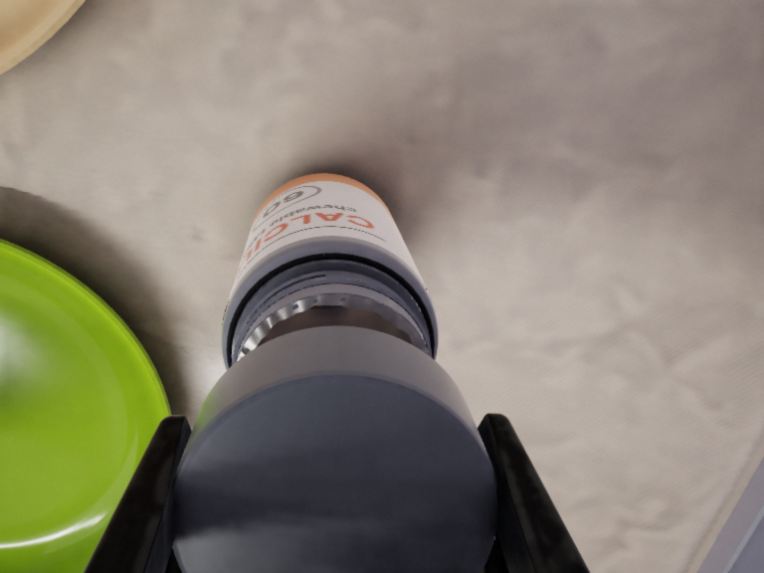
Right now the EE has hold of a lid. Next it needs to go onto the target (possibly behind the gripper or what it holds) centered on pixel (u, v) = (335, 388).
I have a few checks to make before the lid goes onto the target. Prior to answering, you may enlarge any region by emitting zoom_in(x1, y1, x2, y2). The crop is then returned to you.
zoom_in(120, 173, 520, 573)
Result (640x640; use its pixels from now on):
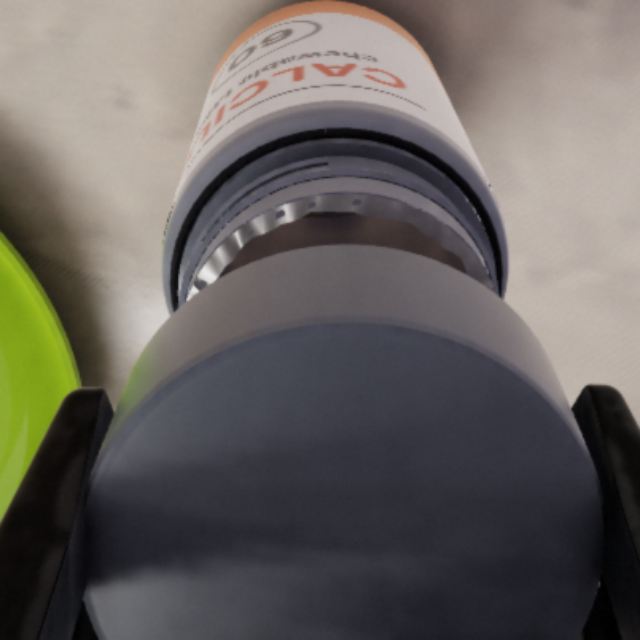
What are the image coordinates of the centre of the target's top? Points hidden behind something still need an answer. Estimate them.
(343, 344)
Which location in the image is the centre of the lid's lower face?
(345, 458)
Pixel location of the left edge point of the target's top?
(178, 357)
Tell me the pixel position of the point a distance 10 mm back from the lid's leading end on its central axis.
(345, 512)
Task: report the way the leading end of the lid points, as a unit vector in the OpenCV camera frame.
[-0.07, -0.29, 0.95]
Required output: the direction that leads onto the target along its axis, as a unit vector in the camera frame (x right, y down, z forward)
[-0.10, -0.34, 0.93]
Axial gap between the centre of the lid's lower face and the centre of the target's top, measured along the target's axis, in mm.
21 mm
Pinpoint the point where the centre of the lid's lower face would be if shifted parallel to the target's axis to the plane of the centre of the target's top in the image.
(339, 359)
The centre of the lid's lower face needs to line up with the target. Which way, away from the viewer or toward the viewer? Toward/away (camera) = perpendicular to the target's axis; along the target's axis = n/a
toward
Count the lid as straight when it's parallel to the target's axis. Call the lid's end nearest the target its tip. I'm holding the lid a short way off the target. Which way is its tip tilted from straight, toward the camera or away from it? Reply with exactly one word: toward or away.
away
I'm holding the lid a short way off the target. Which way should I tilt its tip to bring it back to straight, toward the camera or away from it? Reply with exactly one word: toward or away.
toward
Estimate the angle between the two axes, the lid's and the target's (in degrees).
4
